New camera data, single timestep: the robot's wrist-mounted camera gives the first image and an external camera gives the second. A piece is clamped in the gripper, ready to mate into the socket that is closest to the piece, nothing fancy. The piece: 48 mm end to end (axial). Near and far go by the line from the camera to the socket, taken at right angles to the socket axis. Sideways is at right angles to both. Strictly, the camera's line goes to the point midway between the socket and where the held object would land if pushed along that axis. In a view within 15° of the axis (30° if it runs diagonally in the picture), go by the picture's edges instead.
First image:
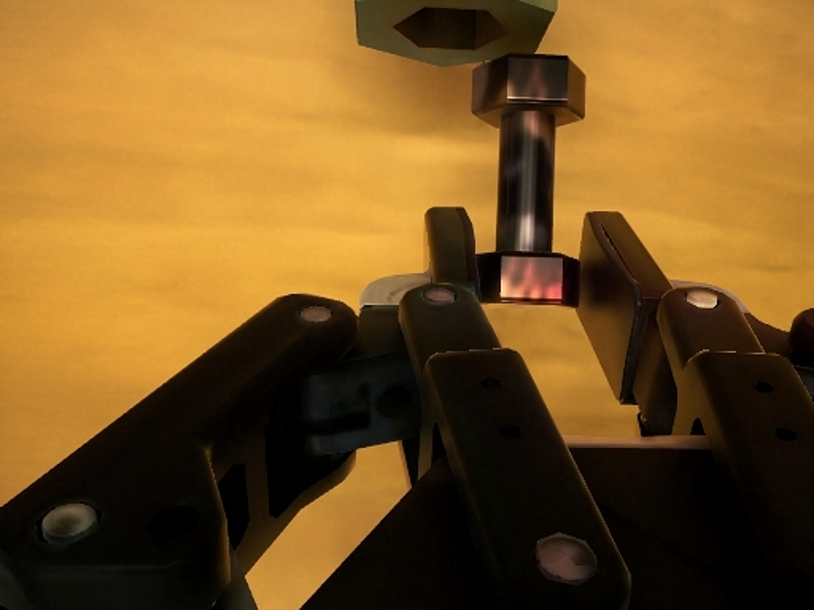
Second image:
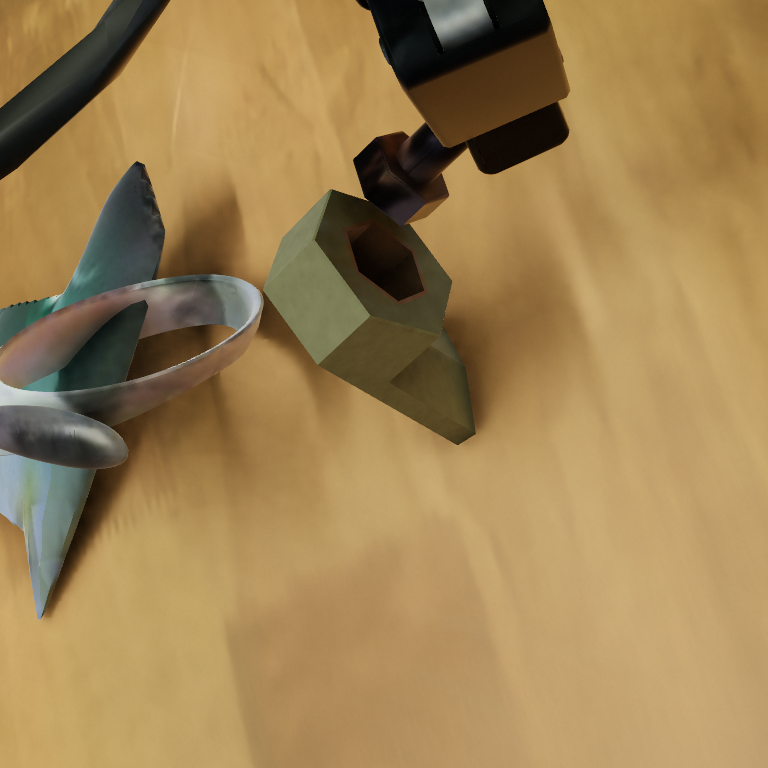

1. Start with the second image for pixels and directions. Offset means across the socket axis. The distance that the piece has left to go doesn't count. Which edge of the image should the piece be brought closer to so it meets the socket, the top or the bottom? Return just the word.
bottom

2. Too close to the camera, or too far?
Too far.

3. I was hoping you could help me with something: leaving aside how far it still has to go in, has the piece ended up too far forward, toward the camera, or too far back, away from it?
back

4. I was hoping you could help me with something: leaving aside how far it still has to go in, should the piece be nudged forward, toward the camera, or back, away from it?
forward
